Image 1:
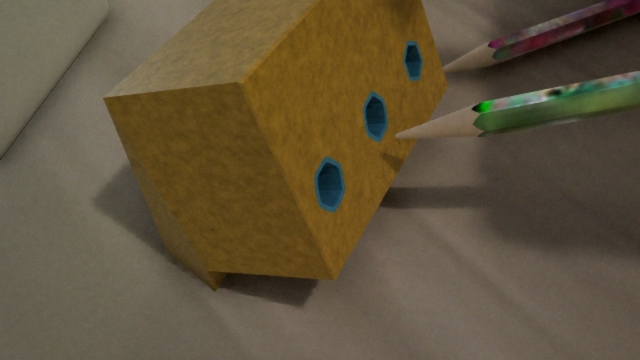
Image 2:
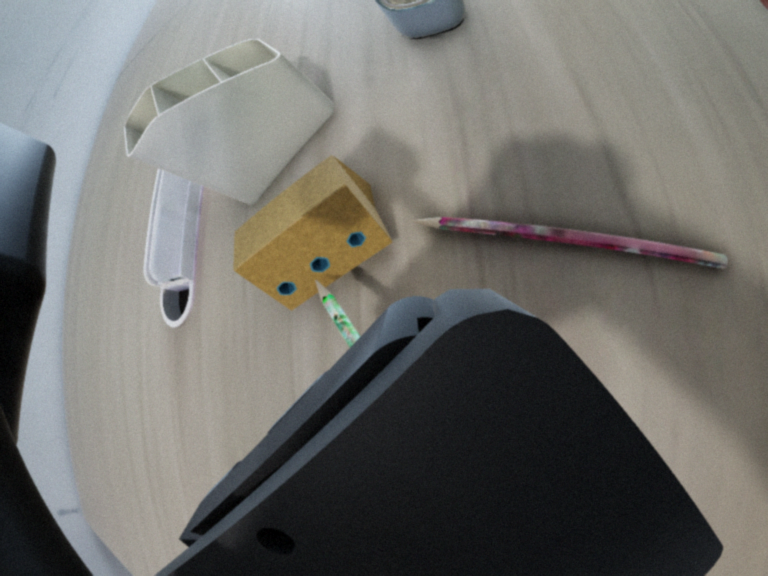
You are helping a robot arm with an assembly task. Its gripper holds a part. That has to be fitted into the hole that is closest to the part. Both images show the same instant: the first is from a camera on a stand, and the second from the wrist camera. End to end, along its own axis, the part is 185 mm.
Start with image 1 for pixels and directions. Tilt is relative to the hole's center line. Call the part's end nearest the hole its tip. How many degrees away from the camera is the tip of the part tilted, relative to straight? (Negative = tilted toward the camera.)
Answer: -11°
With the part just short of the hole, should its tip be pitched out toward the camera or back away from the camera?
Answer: Back away from the camera
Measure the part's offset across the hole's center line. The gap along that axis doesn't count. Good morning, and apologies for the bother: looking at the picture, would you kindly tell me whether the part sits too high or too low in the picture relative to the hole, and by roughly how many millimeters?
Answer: Too low, by 5 mm
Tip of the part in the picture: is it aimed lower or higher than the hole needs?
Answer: lower
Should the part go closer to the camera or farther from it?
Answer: Farther
